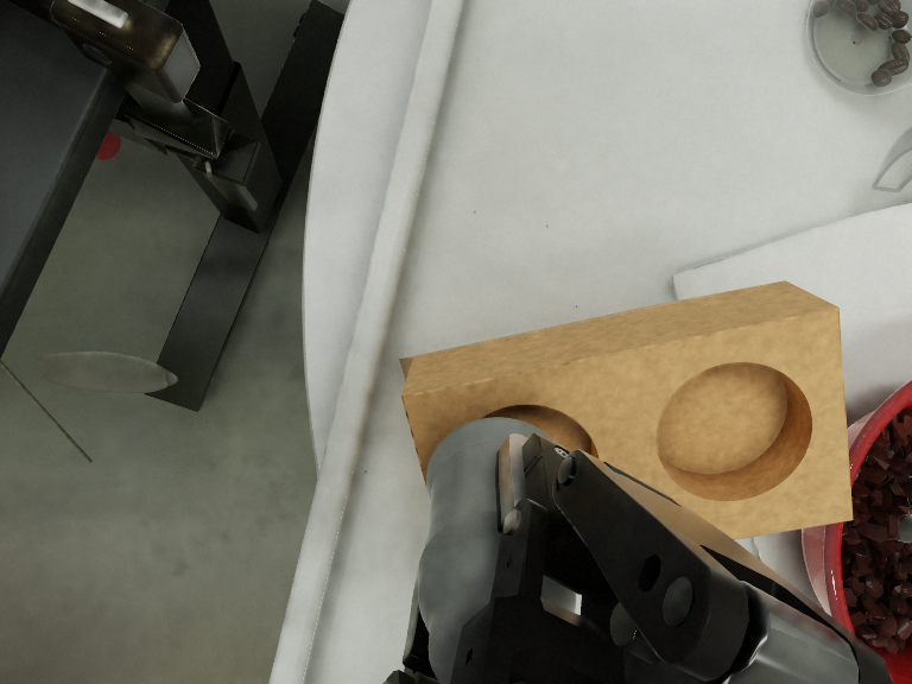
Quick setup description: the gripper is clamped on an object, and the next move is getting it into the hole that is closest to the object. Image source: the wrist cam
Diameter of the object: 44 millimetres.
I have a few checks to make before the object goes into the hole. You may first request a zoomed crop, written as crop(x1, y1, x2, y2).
crop(370, 360, 680, 670)
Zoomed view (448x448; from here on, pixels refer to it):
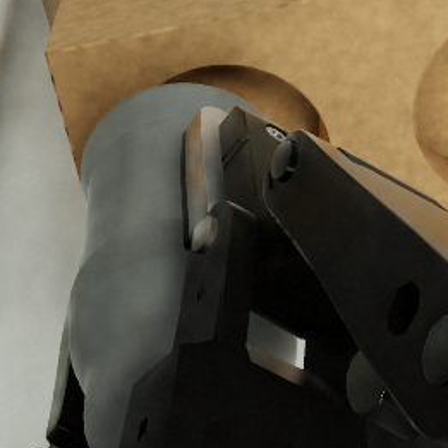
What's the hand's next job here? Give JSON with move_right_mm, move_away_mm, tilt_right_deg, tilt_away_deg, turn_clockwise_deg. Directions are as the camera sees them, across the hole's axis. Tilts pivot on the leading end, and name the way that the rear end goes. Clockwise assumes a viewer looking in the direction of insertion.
{"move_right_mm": 8.6, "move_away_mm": 2.0, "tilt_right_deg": 2, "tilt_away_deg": -3, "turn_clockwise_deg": 0}
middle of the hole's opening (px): [224, 163]
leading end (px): [185, 174]
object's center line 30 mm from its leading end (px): [183, 265]
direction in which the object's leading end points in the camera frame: [0.07, -0.36, 0.93]
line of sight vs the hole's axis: 29 degrees
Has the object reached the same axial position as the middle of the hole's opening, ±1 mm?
no
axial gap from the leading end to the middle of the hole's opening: 7.5 mm
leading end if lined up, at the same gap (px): [226, 180]
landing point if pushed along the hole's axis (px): [184, 157]
